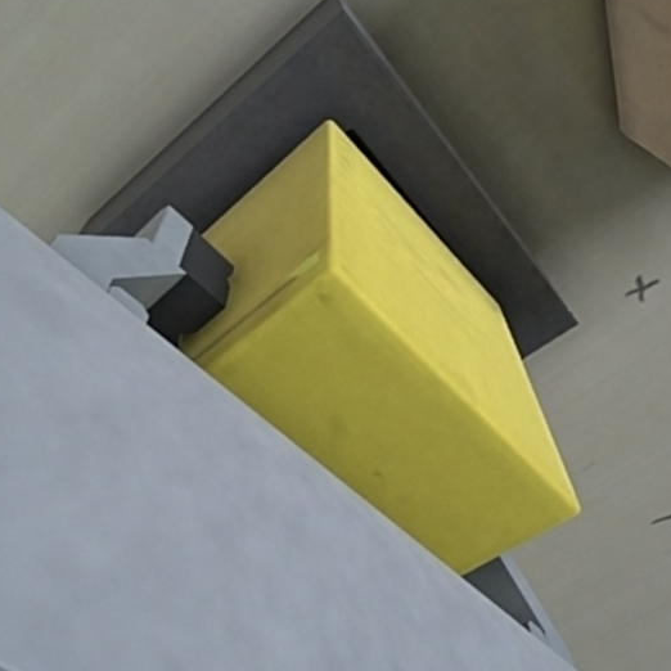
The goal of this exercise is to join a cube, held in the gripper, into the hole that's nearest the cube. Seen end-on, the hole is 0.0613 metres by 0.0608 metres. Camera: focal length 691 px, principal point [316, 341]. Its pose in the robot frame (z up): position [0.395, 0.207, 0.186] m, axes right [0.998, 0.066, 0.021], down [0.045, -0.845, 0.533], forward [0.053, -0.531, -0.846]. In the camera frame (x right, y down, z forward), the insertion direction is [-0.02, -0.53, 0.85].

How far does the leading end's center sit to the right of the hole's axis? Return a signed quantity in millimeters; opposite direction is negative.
-3
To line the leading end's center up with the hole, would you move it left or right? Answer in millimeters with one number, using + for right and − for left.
+3
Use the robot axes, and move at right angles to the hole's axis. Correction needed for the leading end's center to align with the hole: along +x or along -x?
+x
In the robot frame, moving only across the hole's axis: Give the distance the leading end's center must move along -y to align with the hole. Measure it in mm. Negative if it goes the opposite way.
+5
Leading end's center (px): [319, 299]
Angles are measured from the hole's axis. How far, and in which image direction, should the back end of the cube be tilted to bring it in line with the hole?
2° to the right
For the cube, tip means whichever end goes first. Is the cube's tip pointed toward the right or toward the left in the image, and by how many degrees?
Toward the right, 2°
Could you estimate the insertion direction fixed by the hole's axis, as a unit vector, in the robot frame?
[0.00, 0.00, -1.00]
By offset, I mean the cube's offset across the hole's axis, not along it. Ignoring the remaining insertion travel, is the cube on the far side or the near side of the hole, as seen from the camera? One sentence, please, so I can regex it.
It is on the near side.
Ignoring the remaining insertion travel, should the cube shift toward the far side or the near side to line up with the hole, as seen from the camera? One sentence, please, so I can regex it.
It should shift toward the far side.
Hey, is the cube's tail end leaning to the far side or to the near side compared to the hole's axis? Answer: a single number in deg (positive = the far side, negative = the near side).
+1
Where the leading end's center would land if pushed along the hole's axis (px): [319, 287]
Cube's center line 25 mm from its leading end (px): [319, 361]
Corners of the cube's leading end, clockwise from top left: [138, 292], [329, 116], [499, 305], [312, 435]
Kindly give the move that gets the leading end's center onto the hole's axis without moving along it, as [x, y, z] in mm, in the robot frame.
[3.3, -5.0, 0.0]
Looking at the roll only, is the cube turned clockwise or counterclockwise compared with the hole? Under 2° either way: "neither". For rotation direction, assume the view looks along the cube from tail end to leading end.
Counterclockwise
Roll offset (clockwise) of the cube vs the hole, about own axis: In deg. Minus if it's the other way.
-3
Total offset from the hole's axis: 6 mm
